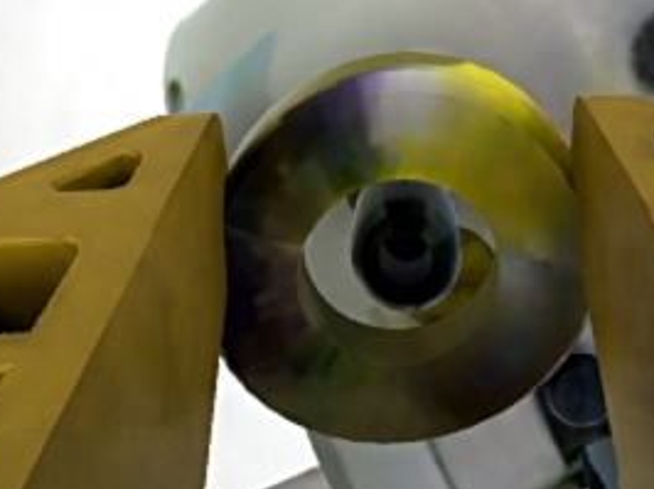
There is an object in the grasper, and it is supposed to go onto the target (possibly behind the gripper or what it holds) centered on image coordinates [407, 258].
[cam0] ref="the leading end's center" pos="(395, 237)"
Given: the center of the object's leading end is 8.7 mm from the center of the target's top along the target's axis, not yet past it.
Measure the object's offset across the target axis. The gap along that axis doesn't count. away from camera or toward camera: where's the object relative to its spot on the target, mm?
toward camera, 5.4 mm
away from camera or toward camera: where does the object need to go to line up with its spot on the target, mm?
away from camera, 5.4 mm
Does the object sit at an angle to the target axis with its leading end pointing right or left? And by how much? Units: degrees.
1° left
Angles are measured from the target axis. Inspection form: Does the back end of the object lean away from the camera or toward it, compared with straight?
The back end leans 11° away from the camera.
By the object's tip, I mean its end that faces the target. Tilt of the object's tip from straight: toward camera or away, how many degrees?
Toward, 11°
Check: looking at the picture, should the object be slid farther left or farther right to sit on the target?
Farther right
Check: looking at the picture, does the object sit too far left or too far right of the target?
Too far left
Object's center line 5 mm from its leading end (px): (395, 270)
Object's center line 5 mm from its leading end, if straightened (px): (394, 259)
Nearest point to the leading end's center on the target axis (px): (407, 296)
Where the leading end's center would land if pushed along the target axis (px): (395, 204)
